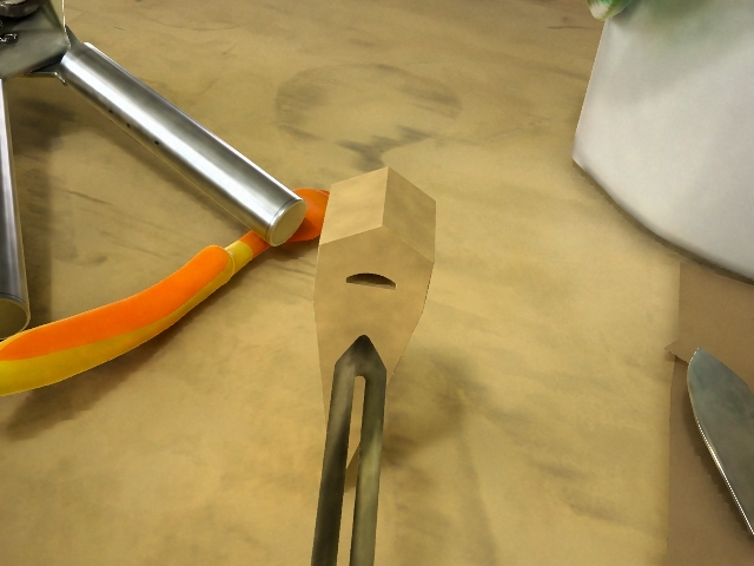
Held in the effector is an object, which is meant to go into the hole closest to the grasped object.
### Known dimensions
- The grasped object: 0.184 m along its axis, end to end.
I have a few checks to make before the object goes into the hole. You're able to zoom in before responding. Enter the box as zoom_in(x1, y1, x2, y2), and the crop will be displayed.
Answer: zoom_in(280, 200, 540, 460)
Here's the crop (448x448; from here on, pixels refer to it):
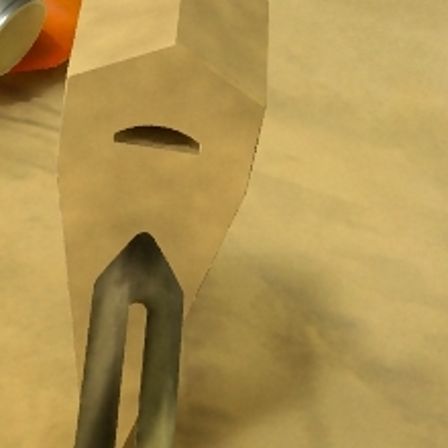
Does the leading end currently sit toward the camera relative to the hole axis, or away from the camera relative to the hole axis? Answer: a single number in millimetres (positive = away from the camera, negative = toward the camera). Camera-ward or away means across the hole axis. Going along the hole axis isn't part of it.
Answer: 0.3
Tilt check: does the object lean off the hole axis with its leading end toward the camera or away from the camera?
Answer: Toward
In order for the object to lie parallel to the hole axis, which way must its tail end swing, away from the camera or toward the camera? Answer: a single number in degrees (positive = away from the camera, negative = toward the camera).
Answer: -12
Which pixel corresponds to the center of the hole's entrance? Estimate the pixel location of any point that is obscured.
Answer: x=158, y=137
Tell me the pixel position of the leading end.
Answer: x=145, y=234
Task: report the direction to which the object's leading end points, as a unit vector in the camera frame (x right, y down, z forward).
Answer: [0.08, -0.75, 0.65]
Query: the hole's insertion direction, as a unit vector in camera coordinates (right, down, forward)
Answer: [0.06, -0.60, 0.80]
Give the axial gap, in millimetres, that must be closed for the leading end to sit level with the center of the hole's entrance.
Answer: 17.5 mm
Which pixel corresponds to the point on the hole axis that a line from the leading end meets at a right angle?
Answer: x=147, y=232
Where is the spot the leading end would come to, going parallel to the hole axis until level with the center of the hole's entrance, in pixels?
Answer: x=156, y=139
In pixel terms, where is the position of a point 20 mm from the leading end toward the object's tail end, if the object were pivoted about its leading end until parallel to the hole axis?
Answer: x=129, y=364
